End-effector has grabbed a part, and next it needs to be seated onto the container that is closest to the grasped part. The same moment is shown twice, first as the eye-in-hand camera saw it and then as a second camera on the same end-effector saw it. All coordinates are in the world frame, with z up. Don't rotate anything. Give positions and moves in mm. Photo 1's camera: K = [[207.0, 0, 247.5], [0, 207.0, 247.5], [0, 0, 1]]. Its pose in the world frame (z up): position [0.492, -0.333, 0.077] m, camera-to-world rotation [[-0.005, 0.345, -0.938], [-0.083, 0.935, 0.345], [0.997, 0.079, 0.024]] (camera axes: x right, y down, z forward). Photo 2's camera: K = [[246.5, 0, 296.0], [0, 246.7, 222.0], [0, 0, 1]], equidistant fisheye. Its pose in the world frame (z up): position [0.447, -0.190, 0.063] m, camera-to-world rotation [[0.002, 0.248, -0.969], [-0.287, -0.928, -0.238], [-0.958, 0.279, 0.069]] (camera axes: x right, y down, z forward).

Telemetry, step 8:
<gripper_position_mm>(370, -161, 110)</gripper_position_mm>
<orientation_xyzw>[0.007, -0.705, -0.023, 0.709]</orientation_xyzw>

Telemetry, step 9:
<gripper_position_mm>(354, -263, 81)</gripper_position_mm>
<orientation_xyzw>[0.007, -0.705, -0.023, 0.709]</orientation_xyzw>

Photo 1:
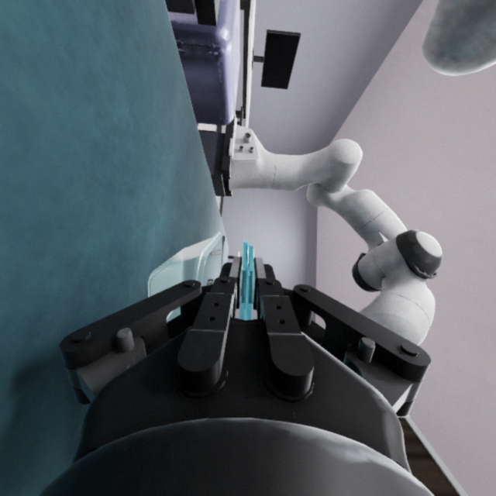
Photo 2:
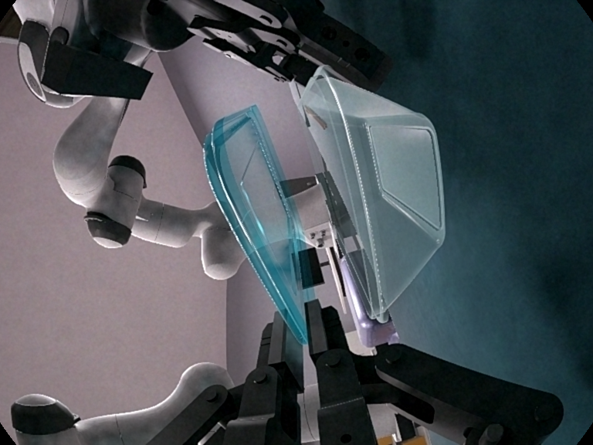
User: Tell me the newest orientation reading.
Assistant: [0.007, -0.705, -0.023, 0.709]
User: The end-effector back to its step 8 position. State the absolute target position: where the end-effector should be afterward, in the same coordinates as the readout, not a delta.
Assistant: (370, -161, 110)
